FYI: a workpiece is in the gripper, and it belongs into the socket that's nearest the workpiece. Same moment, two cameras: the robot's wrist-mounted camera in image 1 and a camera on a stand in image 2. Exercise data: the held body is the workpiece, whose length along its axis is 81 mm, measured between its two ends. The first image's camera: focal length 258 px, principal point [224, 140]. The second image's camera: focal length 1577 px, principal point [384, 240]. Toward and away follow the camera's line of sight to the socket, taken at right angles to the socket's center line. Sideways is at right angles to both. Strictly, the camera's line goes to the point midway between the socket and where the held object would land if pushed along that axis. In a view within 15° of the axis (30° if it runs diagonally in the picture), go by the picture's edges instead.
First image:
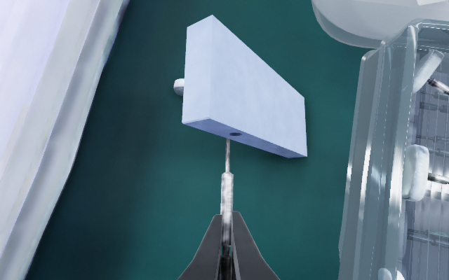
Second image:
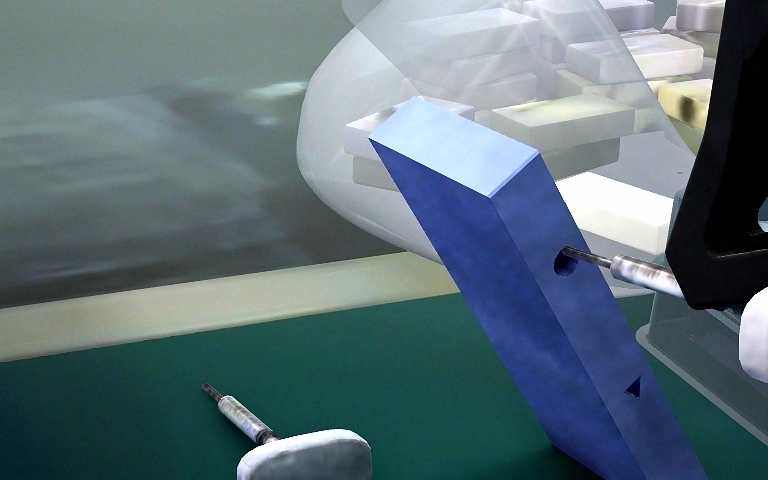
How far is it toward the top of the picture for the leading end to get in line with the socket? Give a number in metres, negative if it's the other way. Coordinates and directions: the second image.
-0.002
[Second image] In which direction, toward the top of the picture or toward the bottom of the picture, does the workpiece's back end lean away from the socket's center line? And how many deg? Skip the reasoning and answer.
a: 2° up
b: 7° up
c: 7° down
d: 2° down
b
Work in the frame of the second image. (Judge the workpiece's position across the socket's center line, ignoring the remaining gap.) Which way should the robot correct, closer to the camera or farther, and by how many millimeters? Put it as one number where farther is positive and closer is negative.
+5 mm
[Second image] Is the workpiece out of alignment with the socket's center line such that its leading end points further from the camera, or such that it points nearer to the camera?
Further
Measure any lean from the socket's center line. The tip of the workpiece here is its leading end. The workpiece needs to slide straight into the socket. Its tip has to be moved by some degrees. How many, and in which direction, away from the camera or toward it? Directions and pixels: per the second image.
4 degrees, toward the camera.
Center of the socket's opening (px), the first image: [235, 134]
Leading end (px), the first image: [228, 138]
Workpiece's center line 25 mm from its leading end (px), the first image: [227, 187]
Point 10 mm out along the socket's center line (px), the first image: [234, 152]
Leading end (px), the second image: [565, 250]
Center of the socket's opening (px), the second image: [566, 262]
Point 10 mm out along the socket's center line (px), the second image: [594, 276]
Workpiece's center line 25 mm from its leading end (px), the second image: [638, 272]
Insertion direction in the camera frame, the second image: [-0.54, -0.32, 0.78]
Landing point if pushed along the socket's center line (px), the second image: [556, 245]
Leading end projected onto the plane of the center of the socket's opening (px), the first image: [228, 132]
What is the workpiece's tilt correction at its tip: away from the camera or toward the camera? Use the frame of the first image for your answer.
The tip needs 8° toward the camera.
